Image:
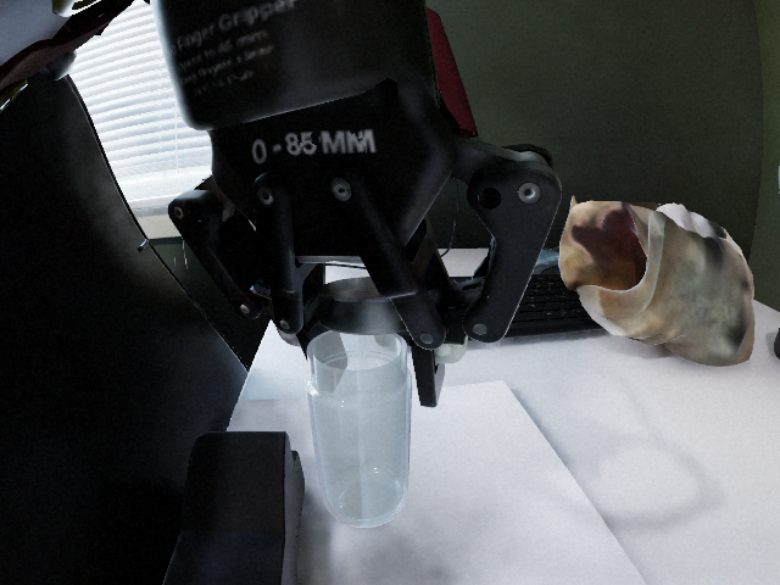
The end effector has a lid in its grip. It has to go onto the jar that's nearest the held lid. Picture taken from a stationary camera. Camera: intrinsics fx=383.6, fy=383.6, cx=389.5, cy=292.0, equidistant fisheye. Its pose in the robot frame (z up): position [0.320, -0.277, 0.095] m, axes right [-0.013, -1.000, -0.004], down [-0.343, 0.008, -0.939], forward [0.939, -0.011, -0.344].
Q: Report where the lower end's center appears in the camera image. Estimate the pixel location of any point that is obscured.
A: (373, 318)
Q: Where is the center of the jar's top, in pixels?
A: (356, 346)
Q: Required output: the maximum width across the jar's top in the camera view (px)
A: 101 px
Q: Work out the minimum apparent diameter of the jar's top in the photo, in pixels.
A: 48 px
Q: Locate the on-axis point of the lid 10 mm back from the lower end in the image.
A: (372, 294)
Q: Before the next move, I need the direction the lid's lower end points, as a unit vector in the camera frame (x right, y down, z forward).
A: [0.02, 0.98, 0.22]
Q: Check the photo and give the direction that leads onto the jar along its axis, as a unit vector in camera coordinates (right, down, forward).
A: [0.00, 0.94, 0.34]
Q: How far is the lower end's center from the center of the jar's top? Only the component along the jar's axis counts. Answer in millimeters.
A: 4.5 mm
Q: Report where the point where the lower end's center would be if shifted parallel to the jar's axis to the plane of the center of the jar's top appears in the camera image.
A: (373, 327)
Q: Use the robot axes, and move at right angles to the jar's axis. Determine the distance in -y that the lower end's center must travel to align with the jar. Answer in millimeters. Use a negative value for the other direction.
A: -5.9
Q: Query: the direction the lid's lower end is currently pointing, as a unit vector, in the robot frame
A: [-0.13, -0.01, -0.99]
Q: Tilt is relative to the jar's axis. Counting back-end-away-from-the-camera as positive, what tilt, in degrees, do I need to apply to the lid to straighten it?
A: -7.5 degrees
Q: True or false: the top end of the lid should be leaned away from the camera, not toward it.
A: False
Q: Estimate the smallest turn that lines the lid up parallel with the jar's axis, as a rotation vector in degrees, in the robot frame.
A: [1, -7, 0]
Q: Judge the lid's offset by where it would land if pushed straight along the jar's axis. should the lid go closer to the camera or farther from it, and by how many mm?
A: closer to the camera, 16.1 mm
